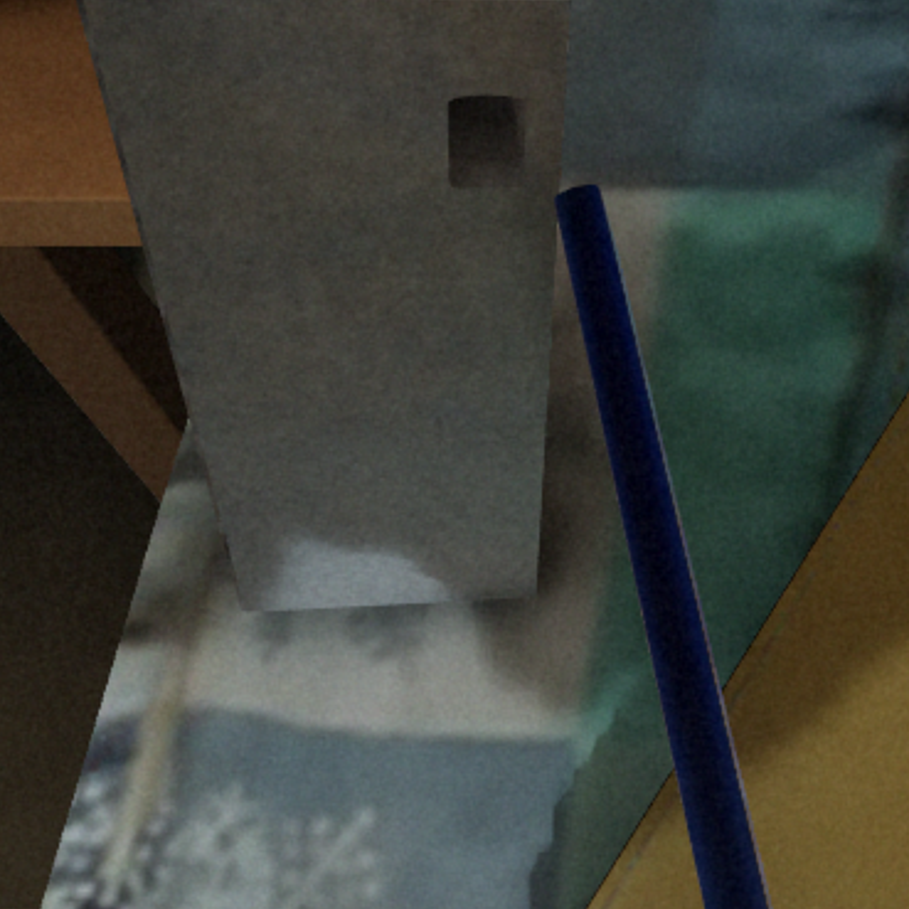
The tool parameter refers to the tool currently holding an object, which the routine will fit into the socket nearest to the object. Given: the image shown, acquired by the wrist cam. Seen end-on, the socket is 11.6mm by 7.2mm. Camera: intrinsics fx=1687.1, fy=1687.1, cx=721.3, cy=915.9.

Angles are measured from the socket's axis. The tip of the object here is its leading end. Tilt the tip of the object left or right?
Right
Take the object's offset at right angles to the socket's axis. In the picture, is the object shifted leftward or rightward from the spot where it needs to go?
It's shifted rightward.
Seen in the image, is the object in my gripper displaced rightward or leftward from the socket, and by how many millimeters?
Rightward, 8 mm
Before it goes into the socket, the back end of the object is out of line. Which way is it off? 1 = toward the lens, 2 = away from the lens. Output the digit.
1
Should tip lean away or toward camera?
toward
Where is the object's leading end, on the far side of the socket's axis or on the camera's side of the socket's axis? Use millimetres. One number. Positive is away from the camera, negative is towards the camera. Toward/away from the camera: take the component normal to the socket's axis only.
5
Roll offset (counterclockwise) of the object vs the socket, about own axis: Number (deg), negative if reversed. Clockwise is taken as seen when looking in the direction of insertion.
16
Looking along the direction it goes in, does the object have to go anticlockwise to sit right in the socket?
No
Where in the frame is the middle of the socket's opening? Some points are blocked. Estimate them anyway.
[486, 143]
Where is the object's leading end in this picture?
[585, 223]
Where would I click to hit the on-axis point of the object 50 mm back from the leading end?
[677, 634]
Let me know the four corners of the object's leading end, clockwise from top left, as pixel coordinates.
[550, 192], [597, 179], [619, 254], [574, 266]
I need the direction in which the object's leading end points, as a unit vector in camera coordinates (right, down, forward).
[-0.19, -0.86, 0.47]
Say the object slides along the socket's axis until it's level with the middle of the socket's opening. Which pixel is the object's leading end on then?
[578, 172]
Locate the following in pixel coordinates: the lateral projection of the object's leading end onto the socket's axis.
[492, 195]
